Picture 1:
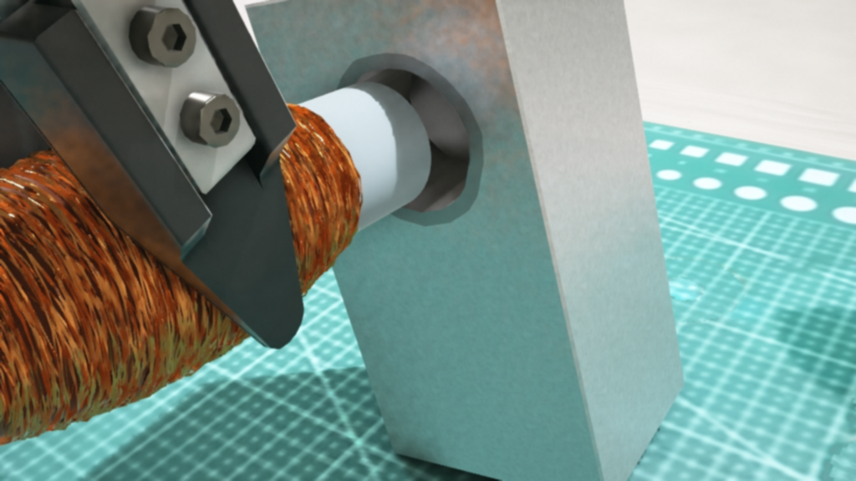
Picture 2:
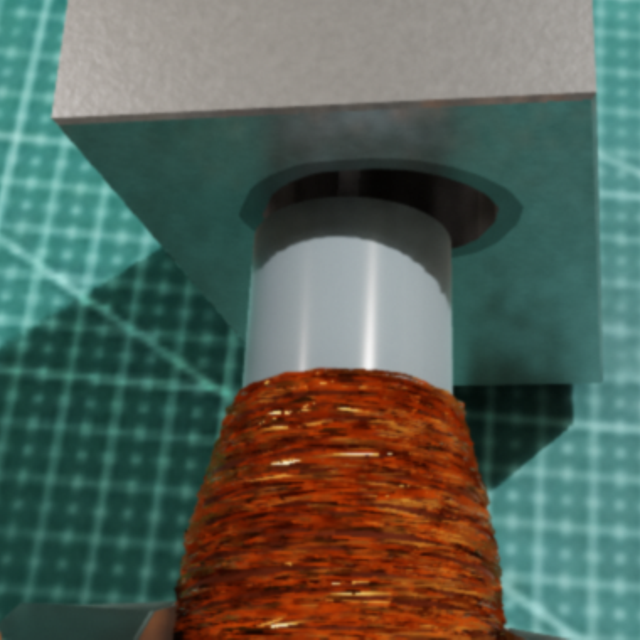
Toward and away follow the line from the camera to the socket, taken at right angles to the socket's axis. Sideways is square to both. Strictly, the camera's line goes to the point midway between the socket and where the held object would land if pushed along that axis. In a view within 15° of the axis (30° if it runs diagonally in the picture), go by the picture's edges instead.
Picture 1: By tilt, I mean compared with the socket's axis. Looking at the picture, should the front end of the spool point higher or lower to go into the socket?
higher

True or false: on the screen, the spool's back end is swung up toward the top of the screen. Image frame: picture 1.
True

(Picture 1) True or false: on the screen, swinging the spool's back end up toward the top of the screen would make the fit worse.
True

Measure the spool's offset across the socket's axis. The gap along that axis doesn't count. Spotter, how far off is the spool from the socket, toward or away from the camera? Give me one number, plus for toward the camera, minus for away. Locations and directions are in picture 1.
-2.6 mm

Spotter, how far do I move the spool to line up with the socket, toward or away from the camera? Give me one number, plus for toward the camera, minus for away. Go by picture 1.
+2.6 mm

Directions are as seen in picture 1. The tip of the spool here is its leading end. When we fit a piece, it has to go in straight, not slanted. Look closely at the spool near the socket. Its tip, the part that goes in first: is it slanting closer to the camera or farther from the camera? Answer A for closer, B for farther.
B

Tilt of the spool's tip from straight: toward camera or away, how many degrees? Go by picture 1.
Away, 3°

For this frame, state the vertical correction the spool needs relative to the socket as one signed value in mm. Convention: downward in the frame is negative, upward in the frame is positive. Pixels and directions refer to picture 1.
-2.2 mm

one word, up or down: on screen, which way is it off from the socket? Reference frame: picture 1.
up
